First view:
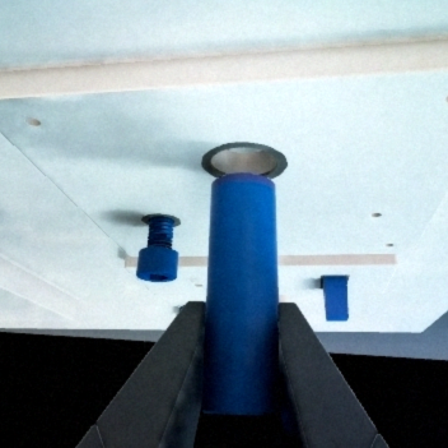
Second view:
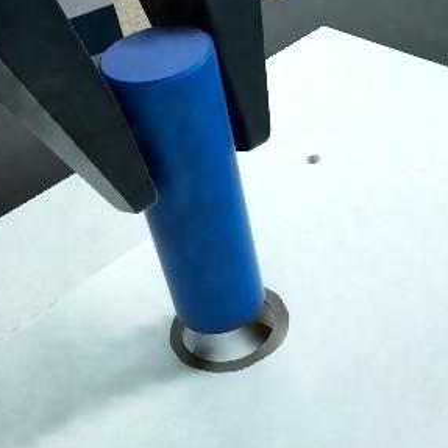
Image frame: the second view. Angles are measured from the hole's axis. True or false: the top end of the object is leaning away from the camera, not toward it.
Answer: False
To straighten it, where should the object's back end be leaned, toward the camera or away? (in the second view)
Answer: It should be leaned away from the camera.
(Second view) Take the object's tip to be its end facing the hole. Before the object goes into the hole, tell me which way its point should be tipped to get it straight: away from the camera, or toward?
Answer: Toward
